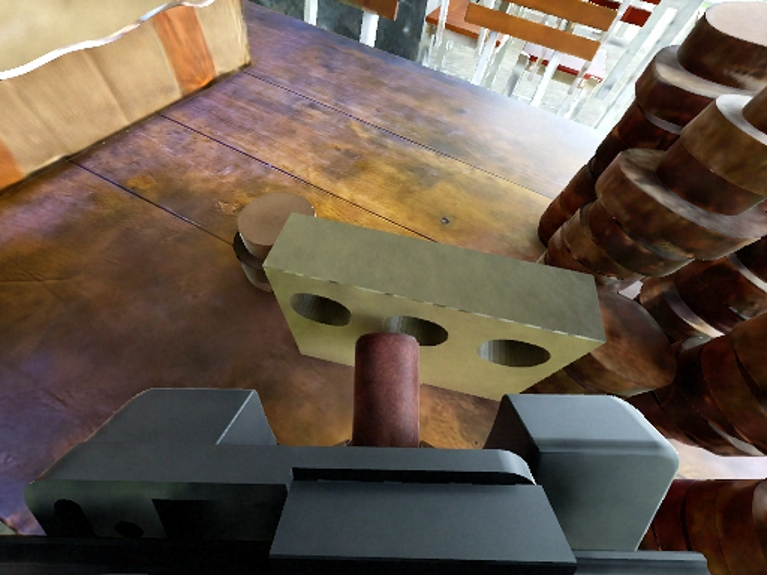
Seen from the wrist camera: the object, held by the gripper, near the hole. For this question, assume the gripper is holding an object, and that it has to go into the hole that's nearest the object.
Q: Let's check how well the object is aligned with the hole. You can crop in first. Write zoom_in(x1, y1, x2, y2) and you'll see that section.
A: zoom_in(280, 270, 470, 460)
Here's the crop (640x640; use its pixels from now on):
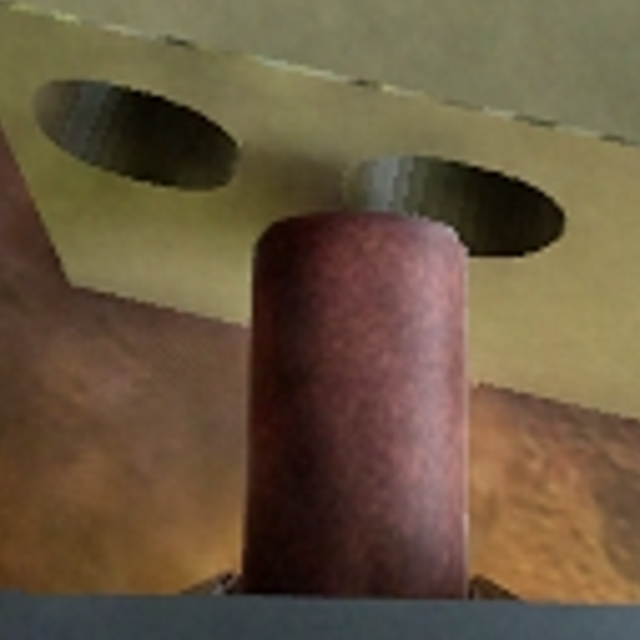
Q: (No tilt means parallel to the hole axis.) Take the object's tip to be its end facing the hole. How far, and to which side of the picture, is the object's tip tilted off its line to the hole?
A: 12° to the left
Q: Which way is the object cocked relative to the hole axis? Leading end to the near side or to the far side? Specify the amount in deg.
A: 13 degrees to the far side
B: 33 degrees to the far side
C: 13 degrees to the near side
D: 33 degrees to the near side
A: C
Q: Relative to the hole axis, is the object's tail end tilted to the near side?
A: no
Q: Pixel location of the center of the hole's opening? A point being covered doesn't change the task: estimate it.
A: (452,211)
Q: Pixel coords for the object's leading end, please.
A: (358,224)
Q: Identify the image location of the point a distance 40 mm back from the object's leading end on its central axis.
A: (355,504)
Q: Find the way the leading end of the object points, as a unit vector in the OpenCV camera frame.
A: [0.02, -0.93, 0.36]
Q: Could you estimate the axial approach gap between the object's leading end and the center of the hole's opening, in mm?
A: 5.5 mm
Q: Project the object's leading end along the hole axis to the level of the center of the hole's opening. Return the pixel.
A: (366,192)
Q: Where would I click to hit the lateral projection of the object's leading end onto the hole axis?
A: (446,243)
